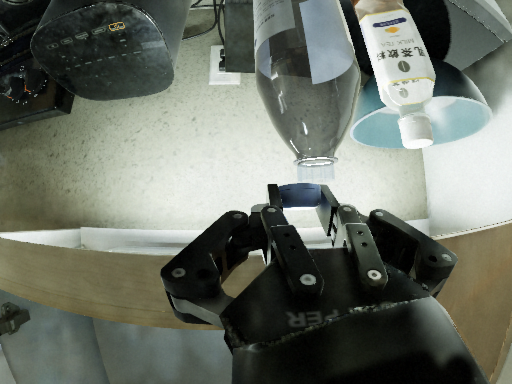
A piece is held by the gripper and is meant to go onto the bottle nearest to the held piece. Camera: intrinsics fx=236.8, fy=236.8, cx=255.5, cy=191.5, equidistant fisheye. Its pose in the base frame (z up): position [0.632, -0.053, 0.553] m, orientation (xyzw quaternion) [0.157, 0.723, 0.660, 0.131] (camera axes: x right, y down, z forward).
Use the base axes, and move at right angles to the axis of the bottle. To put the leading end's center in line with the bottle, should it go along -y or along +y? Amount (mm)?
Unclear from this view: probably between 12 mm -y and 4 mm +y. I'd look again from closer, or from another side.
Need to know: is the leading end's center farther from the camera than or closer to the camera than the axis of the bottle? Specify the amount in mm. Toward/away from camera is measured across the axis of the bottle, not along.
Unclear from this view: probably between 14 mm closer and 7 mm farther. I'd look again from closer, or from another side.
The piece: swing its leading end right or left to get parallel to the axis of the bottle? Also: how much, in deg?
Right, 1 deg
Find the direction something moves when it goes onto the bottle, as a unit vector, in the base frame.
[0.00, 0.00, -1.00]
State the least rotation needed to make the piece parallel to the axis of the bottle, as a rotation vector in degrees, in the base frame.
[-4, 2, 0]
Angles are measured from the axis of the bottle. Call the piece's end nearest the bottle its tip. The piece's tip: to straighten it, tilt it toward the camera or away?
Toward, by 4°.
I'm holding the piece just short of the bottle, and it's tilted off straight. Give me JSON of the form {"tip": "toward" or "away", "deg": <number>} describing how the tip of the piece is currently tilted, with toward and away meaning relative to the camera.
{"tip": "away", "deg": 4}
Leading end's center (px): [298, 187]
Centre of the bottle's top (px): [316, 181]
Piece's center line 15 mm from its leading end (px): [299, 208]
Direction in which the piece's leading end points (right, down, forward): [-0.02, -0.99, 0.17]
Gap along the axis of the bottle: 3 mm
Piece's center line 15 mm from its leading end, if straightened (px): [298, 208]
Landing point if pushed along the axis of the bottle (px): [297, 182]
